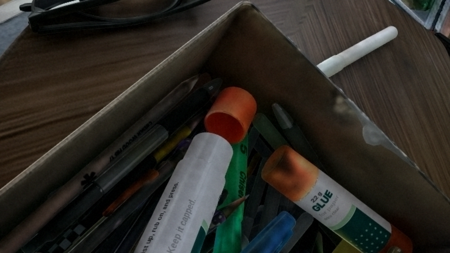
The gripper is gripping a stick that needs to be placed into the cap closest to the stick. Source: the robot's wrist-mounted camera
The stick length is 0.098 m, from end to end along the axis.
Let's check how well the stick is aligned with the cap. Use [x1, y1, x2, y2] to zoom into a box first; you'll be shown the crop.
[90, 3, 340, 253]
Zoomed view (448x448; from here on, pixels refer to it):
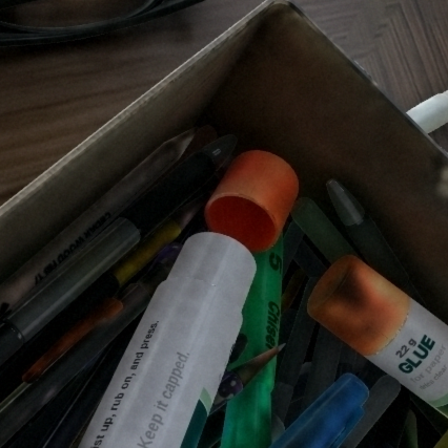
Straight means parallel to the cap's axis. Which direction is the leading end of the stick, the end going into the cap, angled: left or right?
left
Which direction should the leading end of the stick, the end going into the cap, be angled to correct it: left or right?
right
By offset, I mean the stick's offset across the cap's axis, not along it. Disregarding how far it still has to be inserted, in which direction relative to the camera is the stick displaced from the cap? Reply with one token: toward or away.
toward
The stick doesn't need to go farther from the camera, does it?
Yes, it does.
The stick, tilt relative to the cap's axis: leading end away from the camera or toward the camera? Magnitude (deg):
0.6° toward
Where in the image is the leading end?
[219, 259]
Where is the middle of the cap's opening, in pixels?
[240, 224]
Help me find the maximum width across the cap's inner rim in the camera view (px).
73
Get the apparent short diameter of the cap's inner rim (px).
49
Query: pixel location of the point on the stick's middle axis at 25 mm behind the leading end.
[191, 323]
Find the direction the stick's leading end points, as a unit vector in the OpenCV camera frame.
[0.29, -0.68, 0.67]
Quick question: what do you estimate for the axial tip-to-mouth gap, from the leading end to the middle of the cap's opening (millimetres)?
22.1
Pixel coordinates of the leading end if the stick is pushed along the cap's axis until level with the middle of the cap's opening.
[244, 213]
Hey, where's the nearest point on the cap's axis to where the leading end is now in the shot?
[216, 270]
